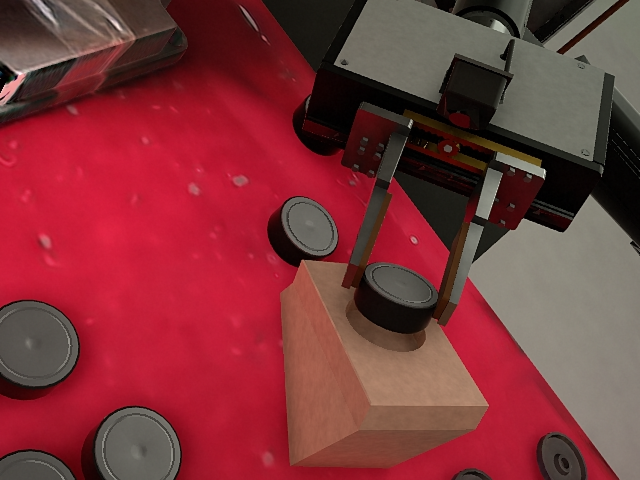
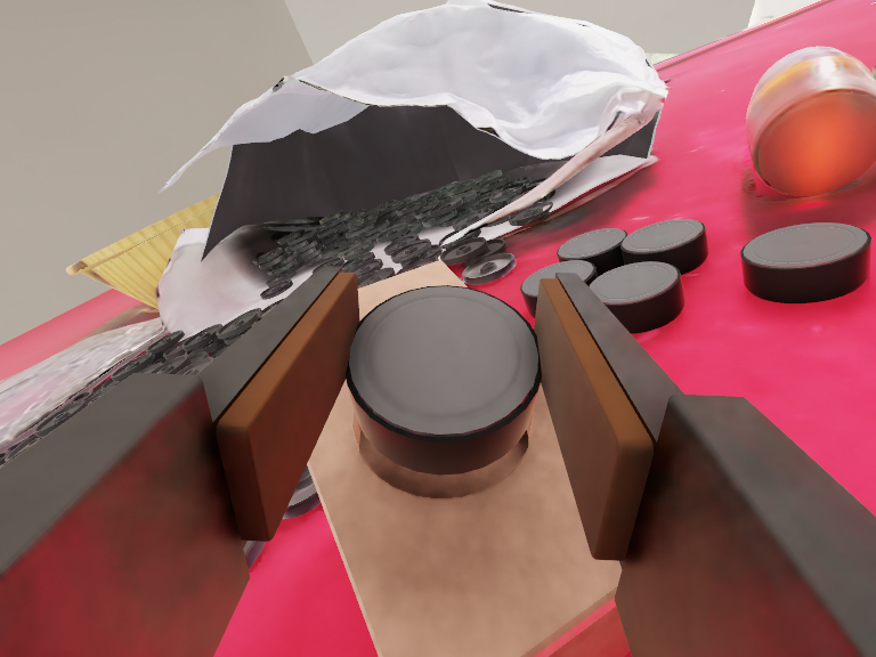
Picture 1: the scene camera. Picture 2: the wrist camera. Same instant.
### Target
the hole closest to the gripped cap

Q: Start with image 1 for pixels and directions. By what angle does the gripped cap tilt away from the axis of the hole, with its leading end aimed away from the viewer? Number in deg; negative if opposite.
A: -4
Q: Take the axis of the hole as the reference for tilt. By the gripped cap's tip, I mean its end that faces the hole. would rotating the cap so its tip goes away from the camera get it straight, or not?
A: yes
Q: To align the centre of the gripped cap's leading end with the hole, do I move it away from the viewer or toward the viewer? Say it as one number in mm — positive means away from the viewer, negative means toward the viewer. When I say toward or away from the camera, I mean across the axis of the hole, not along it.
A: -0.3
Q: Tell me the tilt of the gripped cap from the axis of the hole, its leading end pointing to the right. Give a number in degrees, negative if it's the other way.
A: +2
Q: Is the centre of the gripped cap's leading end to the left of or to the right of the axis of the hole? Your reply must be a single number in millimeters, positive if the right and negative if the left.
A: -0.5
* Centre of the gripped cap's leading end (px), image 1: (390, 310)
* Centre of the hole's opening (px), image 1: (385, 322)
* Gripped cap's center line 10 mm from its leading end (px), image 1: (398, 291)
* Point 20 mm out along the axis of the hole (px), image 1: (402, 286)
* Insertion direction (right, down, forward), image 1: [-0.32, 0.81, 0.50]
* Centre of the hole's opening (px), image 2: (442, 412)
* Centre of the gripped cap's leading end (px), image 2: (443, 394)
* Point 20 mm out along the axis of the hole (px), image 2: (439, 346)
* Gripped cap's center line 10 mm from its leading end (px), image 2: (443, 364)
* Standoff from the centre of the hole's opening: 6.4 mm
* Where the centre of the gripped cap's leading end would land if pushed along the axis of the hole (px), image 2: (444, 413)
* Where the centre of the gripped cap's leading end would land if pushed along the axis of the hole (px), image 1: (384, 321)
